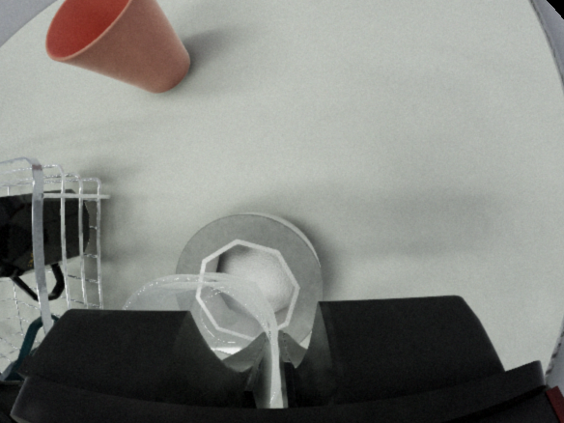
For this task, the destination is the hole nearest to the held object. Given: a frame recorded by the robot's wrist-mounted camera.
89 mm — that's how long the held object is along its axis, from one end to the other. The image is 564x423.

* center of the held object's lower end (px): [230, 316]
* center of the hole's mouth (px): [245, 293]
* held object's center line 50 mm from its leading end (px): [212, 338]
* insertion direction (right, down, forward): [0.16, -0.24, 0.96]
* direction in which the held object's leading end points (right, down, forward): [0.13, -0.11, 0.99]
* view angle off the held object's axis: 20 degrees
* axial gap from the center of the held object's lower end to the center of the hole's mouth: 17 mm
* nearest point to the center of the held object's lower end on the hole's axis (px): [240, 300]
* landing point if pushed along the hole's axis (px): [235, 308]
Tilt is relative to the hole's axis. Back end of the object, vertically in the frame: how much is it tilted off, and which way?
8°, up
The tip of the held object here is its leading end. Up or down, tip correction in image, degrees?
Up 8°
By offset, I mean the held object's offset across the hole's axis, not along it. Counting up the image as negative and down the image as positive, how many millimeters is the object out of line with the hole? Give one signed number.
+14 mm
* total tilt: 8 degrees
